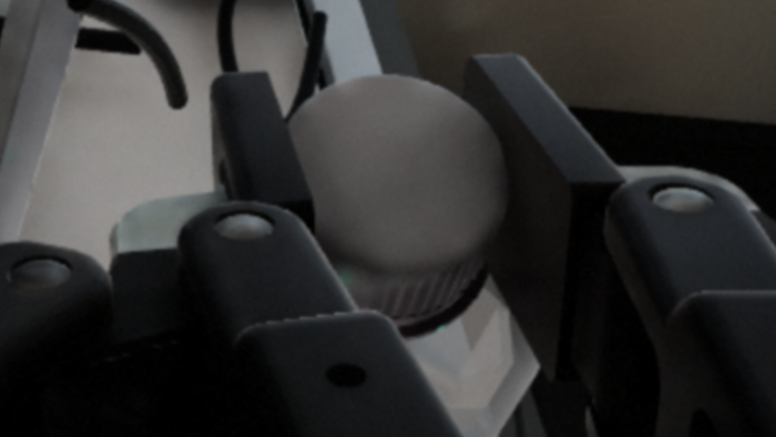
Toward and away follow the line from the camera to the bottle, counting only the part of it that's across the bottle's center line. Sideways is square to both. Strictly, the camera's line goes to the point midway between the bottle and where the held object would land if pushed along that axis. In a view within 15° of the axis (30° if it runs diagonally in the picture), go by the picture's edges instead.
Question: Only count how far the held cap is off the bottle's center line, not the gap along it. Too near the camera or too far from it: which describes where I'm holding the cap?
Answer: Too far from it.

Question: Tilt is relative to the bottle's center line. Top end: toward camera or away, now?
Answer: toward

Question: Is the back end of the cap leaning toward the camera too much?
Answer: Yes

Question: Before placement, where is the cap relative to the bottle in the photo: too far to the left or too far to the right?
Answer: It's too far to the left.

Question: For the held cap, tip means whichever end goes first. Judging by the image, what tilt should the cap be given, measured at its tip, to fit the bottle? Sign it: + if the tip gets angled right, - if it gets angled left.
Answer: -3.5°
